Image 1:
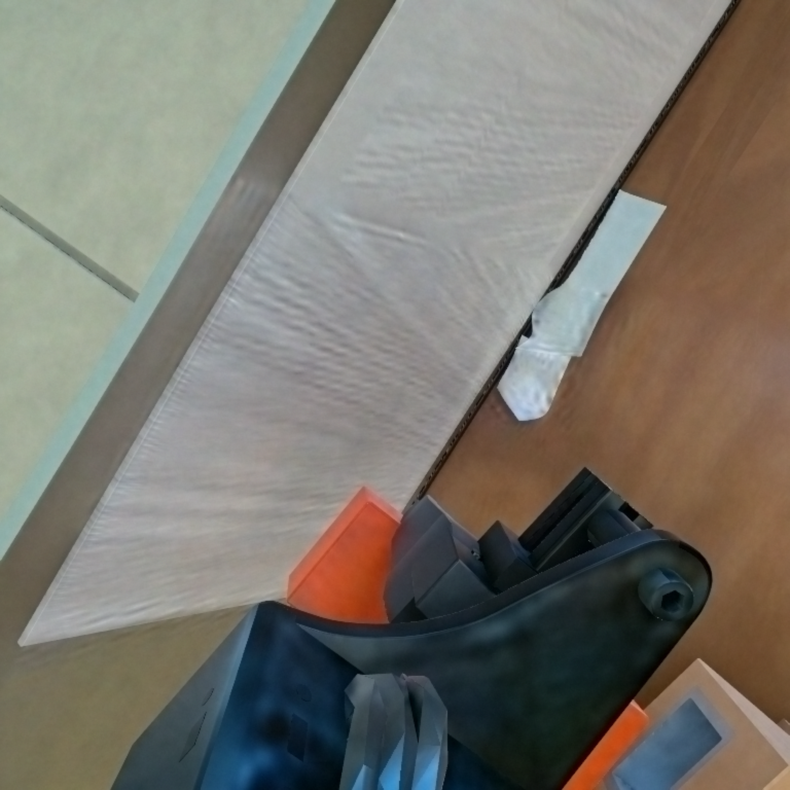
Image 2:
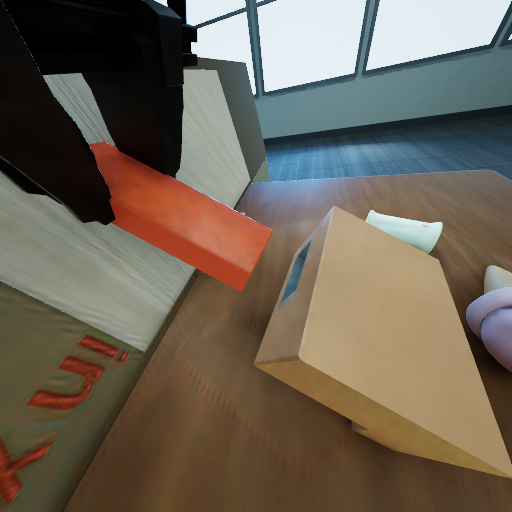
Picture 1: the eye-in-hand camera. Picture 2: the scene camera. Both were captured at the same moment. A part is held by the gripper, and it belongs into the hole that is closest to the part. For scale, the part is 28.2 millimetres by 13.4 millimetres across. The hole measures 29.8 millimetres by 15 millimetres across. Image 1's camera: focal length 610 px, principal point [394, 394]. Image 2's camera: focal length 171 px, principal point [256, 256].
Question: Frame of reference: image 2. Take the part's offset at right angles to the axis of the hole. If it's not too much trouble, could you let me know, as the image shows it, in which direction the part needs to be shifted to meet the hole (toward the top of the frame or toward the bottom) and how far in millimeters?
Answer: Toward the top of the frame, 3.9 mm
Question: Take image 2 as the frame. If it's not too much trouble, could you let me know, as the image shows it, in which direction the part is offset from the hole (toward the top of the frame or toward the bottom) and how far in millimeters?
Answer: Toward the bottom of the frame, 3.9 mm
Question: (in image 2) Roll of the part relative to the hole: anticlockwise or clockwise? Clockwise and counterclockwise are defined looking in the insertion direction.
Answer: Anticlockwise
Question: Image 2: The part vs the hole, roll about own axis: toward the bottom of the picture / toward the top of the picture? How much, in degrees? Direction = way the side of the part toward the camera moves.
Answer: 7° up
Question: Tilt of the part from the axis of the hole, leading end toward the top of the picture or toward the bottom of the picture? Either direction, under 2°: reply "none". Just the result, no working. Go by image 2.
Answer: none
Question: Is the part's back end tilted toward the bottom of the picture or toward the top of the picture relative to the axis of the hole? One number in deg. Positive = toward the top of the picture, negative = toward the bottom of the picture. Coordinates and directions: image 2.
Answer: 0
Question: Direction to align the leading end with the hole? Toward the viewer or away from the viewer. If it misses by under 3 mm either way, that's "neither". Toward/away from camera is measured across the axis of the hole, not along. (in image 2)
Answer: Away
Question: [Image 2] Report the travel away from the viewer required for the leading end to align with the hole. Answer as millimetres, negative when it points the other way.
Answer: 6.9
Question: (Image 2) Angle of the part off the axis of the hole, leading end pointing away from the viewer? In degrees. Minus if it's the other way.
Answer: 1
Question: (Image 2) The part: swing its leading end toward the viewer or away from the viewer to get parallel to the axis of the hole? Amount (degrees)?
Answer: 1° toward
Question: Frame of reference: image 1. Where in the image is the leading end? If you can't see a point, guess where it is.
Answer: [600, 746]
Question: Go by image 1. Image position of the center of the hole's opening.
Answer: [663, 756]
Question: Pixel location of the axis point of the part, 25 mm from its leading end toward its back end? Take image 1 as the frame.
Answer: [527, 691]
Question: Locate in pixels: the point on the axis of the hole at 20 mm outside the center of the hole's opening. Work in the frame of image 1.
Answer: [609, 712]
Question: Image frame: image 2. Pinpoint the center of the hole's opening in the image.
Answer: [296, 269]
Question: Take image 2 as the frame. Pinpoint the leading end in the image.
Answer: [258, 259]
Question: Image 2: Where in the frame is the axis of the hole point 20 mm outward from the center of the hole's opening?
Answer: [258, 249]
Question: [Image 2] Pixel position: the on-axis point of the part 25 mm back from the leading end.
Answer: [206, 231]
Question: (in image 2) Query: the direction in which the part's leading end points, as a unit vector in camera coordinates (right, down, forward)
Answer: [0.88, 0.47, -0.01]
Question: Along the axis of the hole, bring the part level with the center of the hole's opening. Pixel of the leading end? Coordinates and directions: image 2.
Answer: [295, 279]
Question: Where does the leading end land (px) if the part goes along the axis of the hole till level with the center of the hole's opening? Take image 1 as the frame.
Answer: [648, 785]
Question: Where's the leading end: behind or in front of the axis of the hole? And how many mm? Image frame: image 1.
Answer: 0.5 mm in front
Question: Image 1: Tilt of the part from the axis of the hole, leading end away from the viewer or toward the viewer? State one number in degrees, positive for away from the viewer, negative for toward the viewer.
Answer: 0
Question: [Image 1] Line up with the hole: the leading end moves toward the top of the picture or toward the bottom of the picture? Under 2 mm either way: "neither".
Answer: Up
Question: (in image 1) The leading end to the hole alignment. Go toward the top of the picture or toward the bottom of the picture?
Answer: Up
